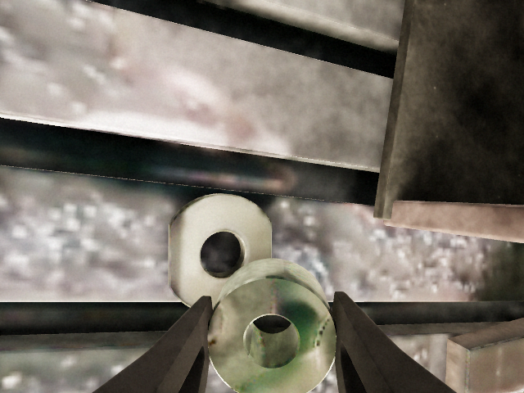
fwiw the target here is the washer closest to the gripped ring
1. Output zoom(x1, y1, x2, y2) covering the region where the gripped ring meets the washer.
zoom(170, 103, 460, 393)
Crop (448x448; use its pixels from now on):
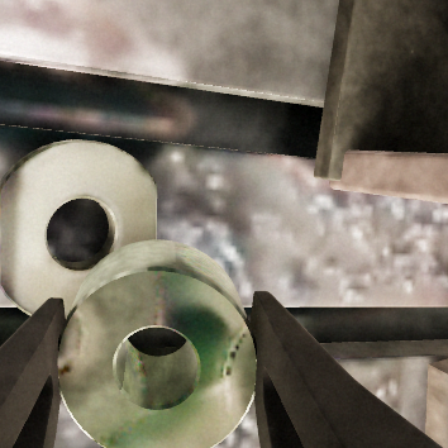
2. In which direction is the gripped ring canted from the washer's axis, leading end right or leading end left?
Right
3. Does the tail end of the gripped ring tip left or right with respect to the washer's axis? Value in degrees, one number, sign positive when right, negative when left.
-21
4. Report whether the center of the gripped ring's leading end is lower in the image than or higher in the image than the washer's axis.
Lower
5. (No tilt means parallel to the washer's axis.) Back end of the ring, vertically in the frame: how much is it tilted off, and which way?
4°, down
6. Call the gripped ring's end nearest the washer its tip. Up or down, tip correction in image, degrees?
Down 4°
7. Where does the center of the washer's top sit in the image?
[82, 233]
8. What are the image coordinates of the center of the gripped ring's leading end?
[157, 322]
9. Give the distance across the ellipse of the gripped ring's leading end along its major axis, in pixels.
171 px
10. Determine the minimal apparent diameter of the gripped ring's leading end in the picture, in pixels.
163 px
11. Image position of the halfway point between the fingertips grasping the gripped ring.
[157, 317]
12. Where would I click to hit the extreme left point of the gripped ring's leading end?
[72, 319]
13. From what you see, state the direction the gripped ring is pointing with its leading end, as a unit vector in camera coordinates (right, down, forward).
[0.04, -0.09, 1.00]
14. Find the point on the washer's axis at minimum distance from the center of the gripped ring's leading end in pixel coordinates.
[93, 243]
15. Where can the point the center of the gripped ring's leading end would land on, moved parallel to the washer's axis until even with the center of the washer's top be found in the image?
[141, 306]
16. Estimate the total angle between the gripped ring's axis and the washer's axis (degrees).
21°
